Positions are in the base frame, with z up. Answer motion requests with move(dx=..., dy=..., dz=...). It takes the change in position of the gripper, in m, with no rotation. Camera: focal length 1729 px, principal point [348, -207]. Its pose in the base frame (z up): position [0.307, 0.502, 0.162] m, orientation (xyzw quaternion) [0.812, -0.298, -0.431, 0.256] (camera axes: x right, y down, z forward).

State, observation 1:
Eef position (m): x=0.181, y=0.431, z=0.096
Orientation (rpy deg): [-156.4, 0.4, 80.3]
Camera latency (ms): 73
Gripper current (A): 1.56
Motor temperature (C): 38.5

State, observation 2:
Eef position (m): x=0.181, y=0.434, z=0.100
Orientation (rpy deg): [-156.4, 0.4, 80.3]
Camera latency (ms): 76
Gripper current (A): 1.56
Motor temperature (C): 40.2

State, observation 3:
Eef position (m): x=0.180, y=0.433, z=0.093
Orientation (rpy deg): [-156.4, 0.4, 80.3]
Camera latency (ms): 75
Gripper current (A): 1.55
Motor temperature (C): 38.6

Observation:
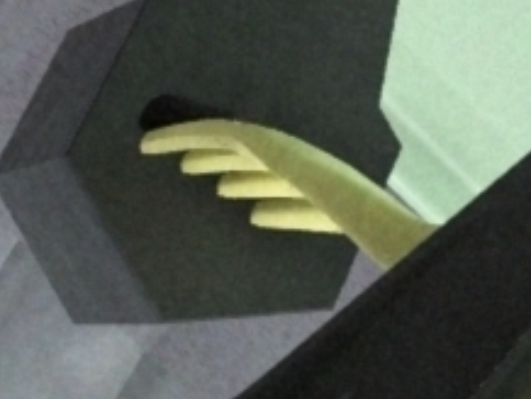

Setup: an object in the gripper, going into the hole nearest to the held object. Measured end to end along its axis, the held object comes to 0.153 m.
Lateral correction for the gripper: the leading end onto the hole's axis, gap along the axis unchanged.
move(dx=0.000, dy=-0.003, dz=-0.007)
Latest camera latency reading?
75 ms
